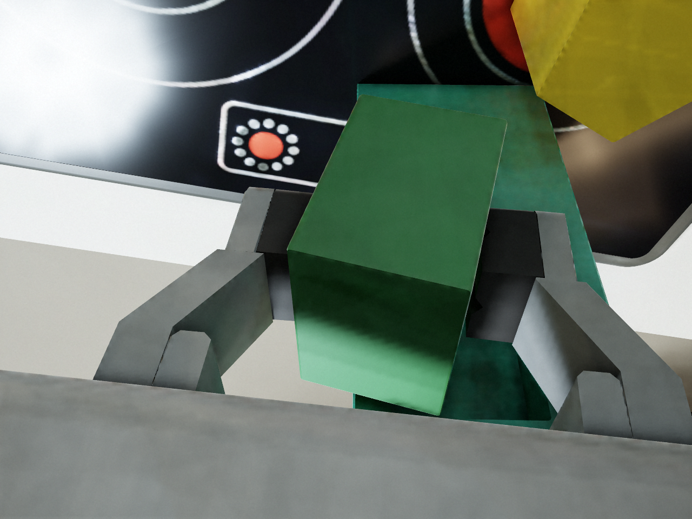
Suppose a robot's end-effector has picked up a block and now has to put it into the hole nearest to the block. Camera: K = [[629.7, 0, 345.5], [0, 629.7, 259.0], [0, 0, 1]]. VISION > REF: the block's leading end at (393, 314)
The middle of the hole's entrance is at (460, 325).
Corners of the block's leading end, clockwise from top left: (356, 232), (474, 258), (440, 417), (299, 380)
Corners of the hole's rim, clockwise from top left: (386, 248), (516, 250), (551, 420), (391, 417)
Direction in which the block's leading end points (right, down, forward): [0.00, 0.65, 0.76]
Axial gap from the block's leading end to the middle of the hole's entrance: 4.3 mm
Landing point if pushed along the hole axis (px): (392, 326)
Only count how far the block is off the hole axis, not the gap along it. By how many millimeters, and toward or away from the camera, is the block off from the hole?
3.4 mm toward the camera.
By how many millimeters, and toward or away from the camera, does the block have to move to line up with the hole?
3.4 mm away from the camera.
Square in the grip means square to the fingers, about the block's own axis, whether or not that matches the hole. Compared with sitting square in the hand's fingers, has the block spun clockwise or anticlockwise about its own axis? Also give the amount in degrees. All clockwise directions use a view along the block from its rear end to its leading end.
Clockwise, 10°
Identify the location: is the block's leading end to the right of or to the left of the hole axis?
Left
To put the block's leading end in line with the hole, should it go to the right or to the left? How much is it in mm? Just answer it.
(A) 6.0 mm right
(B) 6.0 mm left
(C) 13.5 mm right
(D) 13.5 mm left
C
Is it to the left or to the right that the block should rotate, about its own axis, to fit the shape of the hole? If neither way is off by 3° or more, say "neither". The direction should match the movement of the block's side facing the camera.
Right
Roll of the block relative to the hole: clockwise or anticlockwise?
Clockwise
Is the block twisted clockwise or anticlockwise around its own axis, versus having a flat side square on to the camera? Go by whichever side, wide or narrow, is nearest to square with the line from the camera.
Clockwise
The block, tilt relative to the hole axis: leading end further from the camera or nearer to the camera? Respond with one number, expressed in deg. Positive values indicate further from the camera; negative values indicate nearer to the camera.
1
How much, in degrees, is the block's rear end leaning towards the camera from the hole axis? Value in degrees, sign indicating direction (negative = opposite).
1
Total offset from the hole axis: 13.9 mm
